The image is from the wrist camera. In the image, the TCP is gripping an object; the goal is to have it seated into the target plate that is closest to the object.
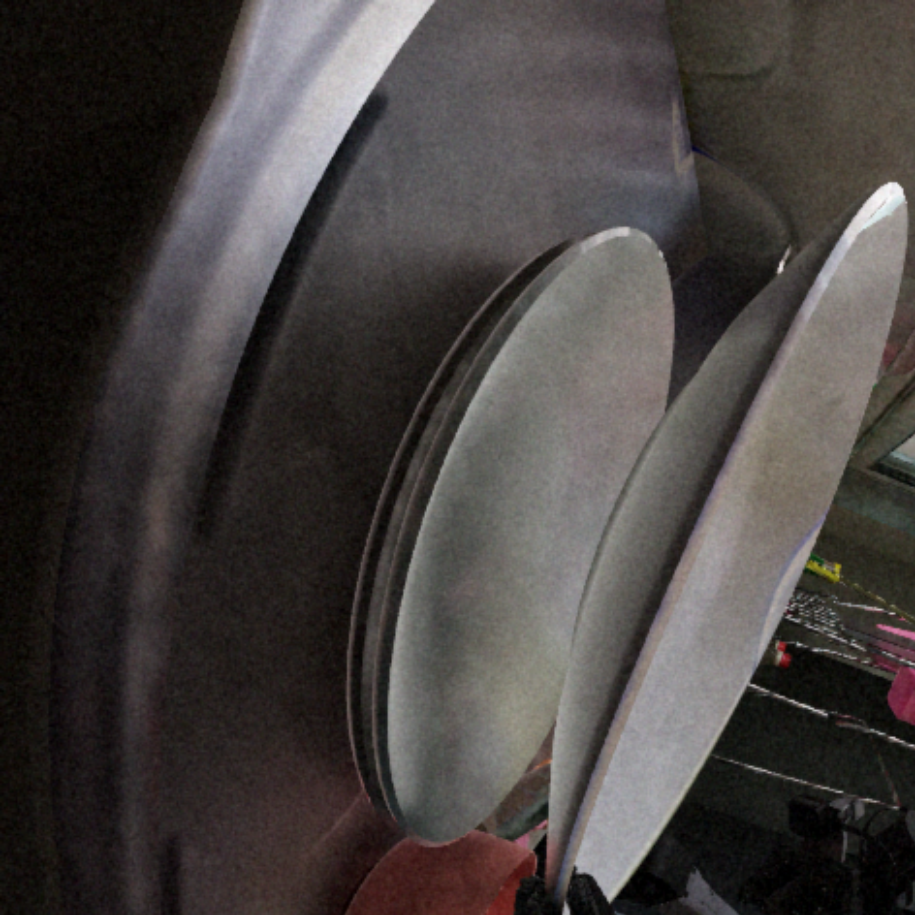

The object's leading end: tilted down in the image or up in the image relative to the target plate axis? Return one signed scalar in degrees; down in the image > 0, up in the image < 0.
-5
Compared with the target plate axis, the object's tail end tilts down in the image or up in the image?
down
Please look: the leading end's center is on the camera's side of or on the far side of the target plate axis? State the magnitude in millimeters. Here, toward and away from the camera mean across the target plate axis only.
Hard to tell from this view: somewhere between 31.0 mm to the camera's side and 21.0 mm to the camera's side. A closer look or another angle would help.
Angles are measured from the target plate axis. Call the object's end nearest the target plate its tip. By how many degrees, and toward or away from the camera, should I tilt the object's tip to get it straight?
8 degrees, toward the camera.
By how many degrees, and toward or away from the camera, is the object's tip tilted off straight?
8 degrees, away from the camera.
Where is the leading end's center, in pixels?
[677, 538]
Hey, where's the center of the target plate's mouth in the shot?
[568, 553]
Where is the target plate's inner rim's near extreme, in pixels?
[424, 525]
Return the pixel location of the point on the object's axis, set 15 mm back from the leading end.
[727, 561]
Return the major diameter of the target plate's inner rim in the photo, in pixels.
610
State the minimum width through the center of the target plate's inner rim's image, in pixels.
196
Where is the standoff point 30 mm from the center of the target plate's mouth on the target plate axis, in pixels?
[656, 583]
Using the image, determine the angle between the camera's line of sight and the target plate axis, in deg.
74
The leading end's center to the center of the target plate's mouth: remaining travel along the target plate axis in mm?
34.6 mm
